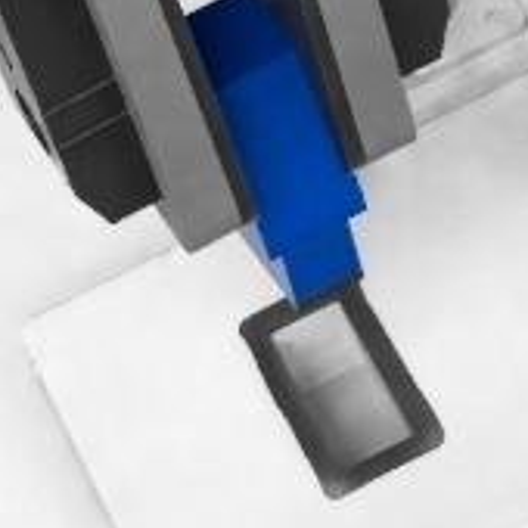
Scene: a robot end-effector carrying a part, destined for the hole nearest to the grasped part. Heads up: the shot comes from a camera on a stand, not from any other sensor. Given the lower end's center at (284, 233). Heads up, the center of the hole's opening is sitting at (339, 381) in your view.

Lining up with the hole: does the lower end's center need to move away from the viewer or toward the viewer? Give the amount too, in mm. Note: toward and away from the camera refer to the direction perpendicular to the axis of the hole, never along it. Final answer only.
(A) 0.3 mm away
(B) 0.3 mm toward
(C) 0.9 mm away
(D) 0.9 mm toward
C

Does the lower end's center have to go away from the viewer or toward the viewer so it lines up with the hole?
Away

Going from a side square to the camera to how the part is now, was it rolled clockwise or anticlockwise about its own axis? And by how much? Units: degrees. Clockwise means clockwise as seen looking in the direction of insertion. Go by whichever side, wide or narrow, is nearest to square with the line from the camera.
Anticlockwise, 16°

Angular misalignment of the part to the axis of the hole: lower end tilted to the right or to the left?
Left

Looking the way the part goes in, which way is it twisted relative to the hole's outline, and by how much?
Counterclockwise, 6°

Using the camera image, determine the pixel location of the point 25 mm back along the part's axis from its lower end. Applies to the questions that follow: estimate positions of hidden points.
(229, 47)

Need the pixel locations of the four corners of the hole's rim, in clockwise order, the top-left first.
(265, 329), (336, 293), (415, 435), (342, 471)

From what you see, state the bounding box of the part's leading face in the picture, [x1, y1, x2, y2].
[206, 154, 365, 313]

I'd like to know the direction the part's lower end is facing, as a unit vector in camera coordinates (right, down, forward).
[0.20, 0.65, 0.73]

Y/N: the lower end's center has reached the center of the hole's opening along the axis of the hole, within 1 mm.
No

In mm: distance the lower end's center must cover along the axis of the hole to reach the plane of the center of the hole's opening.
23.2 mm

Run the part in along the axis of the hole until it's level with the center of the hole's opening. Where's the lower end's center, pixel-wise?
(348, 385)

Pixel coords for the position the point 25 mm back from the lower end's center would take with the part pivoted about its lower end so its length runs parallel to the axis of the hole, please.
(210, 56)

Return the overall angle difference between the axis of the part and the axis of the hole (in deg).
4°

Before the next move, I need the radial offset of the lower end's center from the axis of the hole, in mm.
1.1 mm
